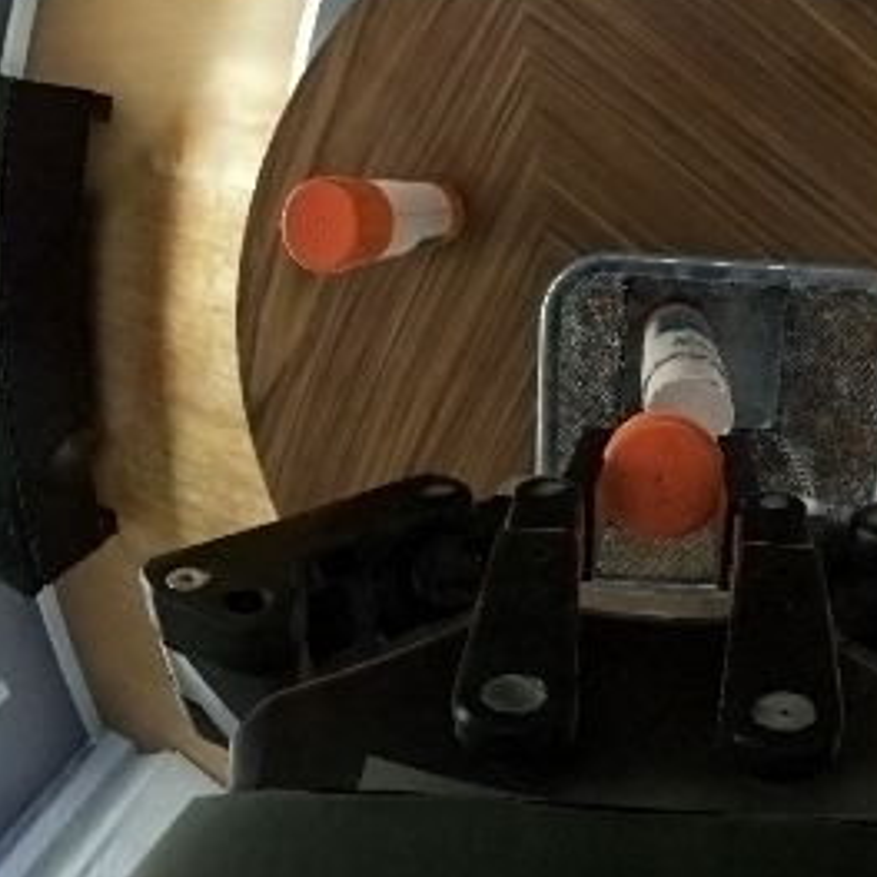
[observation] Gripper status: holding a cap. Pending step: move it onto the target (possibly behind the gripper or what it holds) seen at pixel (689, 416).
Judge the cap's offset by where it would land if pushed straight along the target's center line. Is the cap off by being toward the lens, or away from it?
Away from the lens, 4.6 mm.
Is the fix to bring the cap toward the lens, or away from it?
Toward the lens, 4.6 mm.
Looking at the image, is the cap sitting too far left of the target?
Yes
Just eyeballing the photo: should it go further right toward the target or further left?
It should go further right.
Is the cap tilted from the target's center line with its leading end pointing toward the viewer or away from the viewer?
away
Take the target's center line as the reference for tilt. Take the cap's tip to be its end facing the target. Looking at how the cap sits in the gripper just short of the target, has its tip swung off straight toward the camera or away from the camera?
Its tip has swung 17° away from the camera.
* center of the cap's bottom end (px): (661, 465)
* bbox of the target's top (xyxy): [646, 375, 733, 456]
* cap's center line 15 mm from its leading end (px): (662, 473)
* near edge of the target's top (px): (685, 375)
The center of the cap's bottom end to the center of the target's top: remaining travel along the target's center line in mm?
Unclear at this size: about 7 to 26 mm. A closer look would settle it.
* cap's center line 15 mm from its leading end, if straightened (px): (662, 491)
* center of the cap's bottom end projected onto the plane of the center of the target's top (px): (660, 435)
